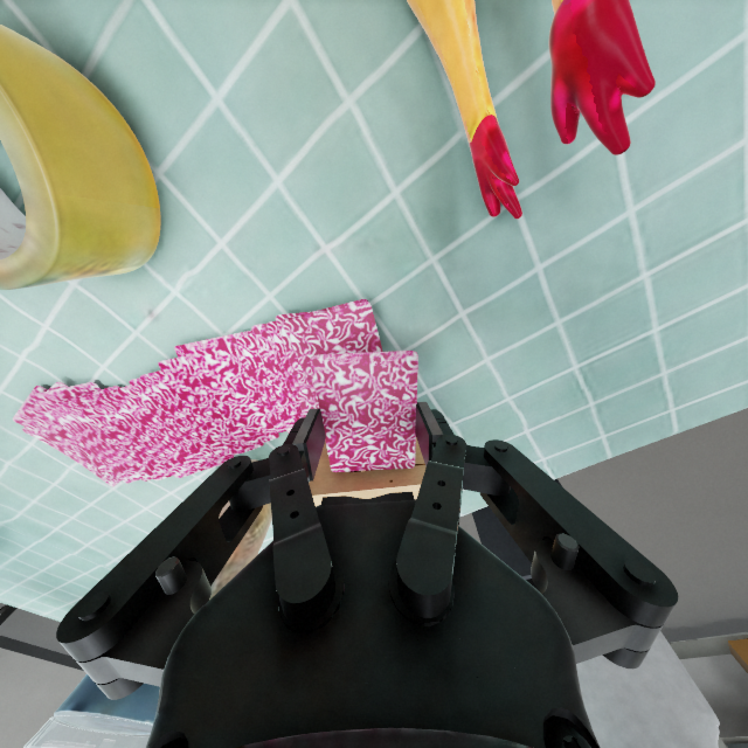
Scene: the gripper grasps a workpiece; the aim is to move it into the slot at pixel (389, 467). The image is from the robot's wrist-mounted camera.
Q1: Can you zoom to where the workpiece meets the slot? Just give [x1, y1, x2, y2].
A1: [260, 310, 470, 520]
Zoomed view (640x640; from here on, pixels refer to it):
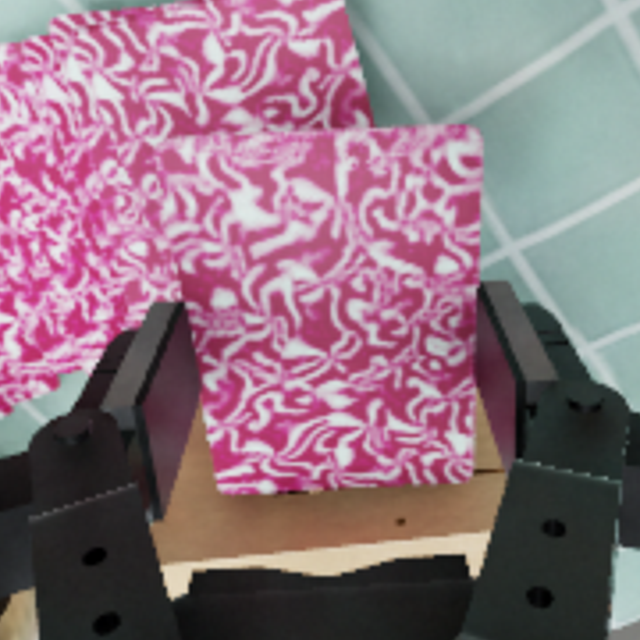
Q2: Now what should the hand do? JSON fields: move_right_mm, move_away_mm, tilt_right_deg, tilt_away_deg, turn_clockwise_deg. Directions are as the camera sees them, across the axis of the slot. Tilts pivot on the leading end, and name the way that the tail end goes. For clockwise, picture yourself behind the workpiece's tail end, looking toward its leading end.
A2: {"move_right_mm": 11.7, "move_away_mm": 2.9, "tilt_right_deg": -4, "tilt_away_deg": 0, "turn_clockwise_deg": 0}
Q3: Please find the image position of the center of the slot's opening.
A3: (396, 478)
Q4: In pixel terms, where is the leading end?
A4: (345, 488)
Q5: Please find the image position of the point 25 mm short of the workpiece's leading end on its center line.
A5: (338, 404)
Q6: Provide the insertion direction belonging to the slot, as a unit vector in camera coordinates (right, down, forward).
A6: [0.13, 0.87, 0.48]
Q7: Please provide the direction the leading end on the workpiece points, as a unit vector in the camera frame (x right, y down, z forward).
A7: [0.06, 0.88, 0.47]
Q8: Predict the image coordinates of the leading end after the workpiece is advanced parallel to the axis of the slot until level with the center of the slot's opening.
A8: (347, 497)
